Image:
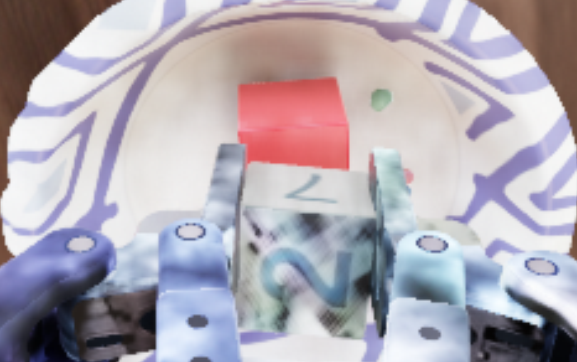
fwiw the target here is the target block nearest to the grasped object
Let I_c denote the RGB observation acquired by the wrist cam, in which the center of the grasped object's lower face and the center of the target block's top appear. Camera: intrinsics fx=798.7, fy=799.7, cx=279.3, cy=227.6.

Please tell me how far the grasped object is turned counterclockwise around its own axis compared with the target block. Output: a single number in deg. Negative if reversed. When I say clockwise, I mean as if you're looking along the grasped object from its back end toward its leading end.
-8
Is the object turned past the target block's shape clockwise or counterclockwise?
clockwise
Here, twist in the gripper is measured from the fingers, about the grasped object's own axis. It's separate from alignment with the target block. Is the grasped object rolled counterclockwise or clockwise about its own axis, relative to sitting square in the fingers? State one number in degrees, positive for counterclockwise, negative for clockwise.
-3
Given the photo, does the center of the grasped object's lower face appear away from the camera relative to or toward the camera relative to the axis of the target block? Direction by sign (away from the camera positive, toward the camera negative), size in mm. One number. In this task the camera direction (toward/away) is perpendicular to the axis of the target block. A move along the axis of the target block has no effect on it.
-8.6
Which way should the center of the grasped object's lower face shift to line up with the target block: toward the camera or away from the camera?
away
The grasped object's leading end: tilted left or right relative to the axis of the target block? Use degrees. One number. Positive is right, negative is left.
+3
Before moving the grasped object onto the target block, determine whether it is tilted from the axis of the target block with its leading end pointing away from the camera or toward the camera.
away
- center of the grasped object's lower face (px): [304, 222]
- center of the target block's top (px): [298, 225]
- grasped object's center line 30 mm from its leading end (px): [303, 276]
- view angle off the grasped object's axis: 23 deg
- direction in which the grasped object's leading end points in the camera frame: [0.03, -0.39, 0.92]
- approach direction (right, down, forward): [-0.05, -0.55, 0.83]
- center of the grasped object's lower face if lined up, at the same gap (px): [302, 251]
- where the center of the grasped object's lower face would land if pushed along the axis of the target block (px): [300, 197]
